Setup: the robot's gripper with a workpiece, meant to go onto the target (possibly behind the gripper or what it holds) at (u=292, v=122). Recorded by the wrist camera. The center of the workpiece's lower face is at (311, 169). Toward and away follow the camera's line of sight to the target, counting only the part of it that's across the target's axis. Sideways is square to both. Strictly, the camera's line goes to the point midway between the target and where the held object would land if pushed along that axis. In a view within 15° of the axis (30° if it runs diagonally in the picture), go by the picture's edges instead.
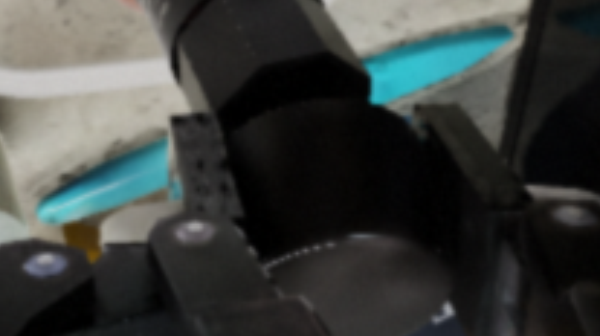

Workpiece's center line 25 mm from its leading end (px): (338, 300)
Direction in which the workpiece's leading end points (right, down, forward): [-0.02, -0.77, 0.64]
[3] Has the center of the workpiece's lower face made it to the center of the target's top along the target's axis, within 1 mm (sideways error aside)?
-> No
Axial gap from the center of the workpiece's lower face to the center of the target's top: 9.5 mm
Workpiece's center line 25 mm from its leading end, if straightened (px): (374, 284)
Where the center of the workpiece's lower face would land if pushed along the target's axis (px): (290, 132)
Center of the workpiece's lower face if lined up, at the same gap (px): (313, 159)
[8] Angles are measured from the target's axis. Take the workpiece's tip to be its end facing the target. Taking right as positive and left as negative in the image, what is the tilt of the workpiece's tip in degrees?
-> 12.9°
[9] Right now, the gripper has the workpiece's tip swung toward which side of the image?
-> Right
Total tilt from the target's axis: 13.0 degrees
